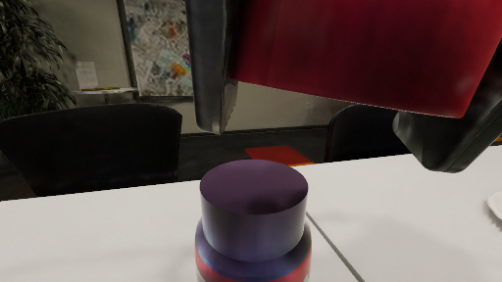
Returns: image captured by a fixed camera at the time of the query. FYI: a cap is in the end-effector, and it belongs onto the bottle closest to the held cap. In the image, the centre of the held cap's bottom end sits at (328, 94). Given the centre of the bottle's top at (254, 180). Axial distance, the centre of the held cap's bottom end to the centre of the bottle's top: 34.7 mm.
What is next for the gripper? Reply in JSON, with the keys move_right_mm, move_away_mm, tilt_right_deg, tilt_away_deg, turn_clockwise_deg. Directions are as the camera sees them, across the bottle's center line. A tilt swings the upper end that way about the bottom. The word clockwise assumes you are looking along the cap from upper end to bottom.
{"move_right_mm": -21.3, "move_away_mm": 13.6, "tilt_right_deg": -8, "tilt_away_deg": -1, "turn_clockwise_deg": 0}
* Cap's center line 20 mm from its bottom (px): (352, 6)
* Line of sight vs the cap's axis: 89 degrees
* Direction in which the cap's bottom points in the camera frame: [-0.16, 0.94, 0.31]
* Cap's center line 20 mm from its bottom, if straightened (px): (339, 5)
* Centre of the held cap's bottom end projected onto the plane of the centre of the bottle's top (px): (314, 207)
